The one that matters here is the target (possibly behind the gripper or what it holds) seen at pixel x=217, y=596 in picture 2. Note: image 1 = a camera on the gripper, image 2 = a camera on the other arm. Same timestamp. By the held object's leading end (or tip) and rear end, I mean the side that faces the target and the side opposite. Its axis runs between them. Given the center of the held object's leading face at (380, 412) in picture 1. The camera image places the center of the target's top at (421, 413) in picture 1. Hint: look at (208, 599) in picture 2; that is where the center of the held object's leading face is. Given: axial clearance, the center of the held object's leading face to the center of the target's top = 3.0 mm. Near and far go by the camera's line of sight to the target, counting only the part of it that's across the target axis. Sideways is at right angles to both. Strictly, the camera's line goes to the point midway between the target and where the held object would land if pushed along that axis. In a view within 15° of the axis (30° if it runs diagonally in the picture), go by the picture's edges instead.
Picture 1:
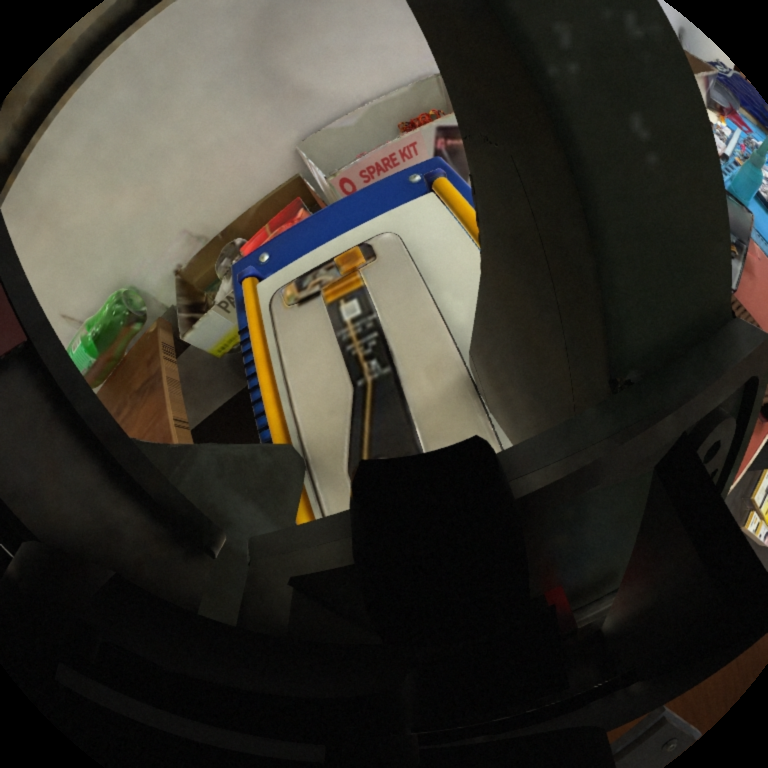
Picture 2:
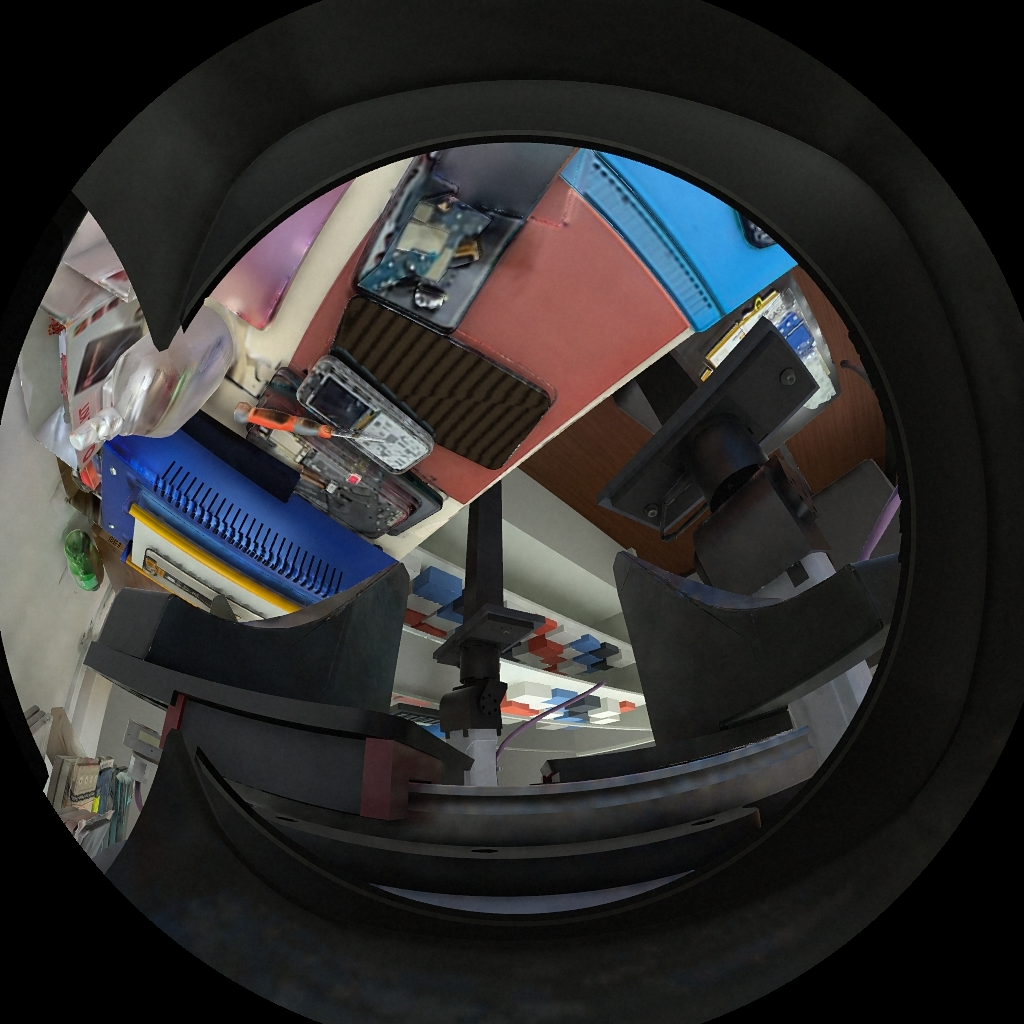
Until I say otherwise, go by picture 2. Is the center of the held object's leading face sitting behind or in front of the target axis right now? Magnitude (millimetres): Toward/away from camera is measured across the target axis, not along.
behind, 13 mm
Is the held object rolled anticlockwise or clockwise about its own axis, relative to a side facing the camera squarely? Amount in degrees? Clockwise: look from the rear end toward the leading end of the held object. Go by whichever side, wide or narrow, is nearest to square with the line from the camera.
clockwise, 7°
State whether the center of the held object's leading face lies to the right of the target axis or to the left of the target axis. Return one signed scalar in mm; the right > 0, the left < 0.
-8
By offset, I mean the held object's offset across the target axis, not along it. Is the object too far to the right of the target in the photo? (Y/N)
N
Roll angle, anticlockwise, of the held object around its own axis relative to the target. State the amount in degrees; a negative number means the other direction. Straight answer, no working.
-1
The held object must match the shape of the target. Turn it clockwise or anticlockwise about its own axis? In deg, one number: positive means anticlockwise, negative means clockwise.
1
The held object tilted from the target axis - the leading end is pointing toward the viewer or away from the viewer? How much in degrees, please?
toward, 1°
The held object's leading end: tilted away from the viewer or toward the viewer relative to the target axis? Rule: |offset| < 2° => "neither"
neither
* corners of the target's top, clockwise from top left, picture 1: (252, 281), (437, 186), (651, 590), (380, 689)
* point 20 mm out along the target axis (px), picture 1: (410, 402)
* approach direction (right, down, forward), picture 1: [0.28, 0.26, 0.92]
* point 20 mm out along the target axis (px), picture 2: (210, 613)
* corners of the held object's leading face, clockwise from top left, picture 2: (146, 545), (286, 628), (262, 639), (141, 568)
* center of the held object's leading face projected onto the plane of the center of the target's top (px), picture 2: (209, 597)
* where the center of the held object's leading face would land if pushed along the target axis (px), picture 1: (382, 414)
